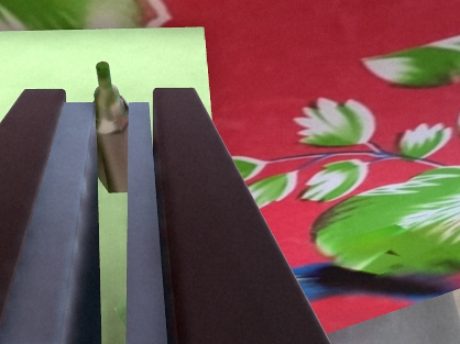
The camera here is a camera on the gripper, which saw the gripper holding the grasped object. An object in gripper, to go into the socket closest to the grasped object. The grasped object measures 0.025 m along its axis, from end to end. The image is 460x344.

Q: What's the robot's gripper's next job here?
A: Swing the object's rear end 8° away from the camera, pivoting on its leading end. Shift the object 0.0010 m right and 0.0049 m toward the camera. Then slide it straight in.
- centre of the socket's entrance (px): (137, 309)
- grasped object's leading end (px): (119, 179)
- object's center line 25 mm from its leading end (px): (102, 64)
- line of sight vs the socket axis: 22°
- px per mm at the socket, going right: 7.0
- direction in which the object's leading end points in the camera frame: [0.04, 0.49, 0.87]
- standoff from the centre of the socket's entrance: 0.0276 m
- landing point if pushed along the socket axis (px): (127, 277)
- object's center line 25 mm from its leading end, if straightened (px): (106, 32)
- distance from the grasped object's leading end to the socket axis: 0.0050 m
